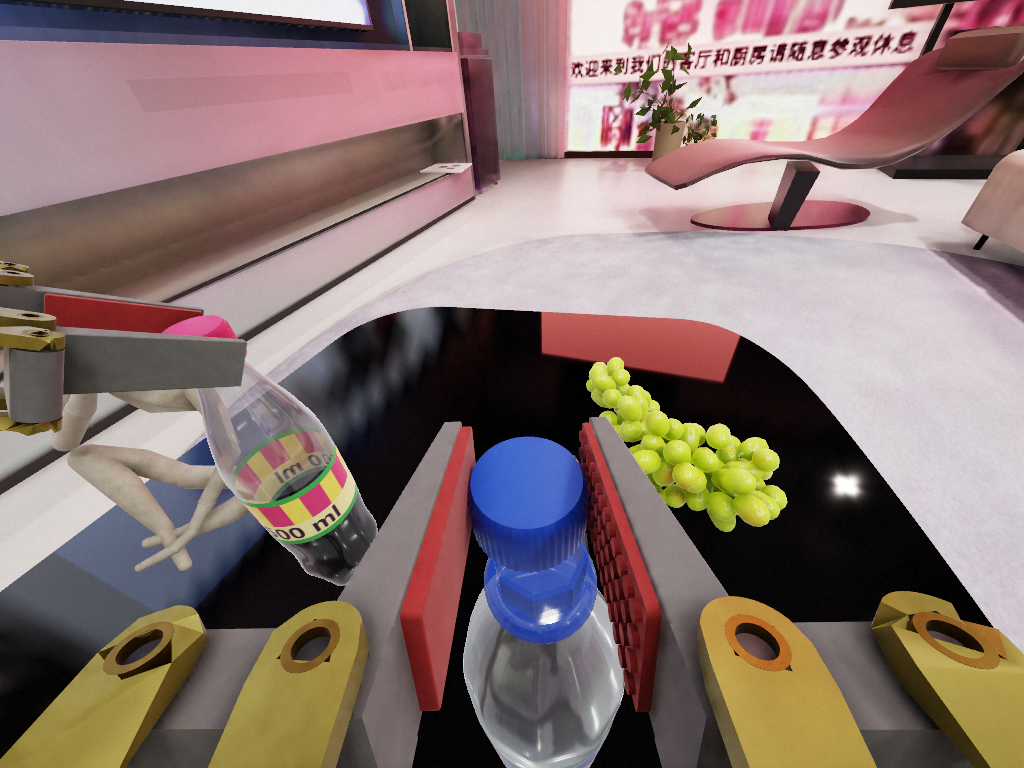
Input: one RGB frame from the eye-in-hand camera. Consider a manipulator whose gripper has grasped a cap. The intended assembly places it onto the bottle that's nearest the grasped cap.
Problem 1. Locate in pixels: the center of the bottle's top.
(538, 548)
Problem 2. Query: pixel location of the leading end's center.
(529, 515)
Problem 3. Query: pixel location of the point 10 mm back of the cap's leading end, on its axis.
(527, 492)
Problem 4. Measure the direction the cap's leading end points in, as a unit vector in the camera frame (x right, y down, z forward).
[0.07, 0.79, 0.62]
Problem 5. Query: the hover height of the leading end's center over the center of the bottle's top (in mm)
3.2
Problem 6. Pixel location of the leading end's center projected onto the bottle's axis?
(538, 542)
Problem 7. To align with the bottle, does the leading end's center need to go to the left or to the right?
Right
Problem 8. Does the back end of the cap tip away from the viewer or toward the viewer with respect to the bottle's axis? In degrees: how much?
1° away
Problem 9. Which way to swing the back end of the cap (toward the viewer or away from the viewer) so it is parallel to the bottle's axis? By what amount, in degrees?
1° toward
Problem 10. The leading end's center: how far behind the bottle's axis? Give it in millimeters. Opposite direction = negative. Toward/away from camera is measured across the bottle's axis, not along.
+7.7
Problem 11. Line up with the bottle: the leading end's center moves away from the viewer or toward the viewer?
Toward
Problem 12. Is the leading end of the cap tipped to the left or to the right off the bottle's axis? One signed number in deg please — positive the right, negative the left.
+1
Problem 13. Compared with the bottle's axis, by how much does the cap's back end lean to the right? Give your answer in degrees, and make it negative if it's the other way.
-1
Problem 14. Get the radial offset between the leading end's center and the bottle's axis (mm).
8.0
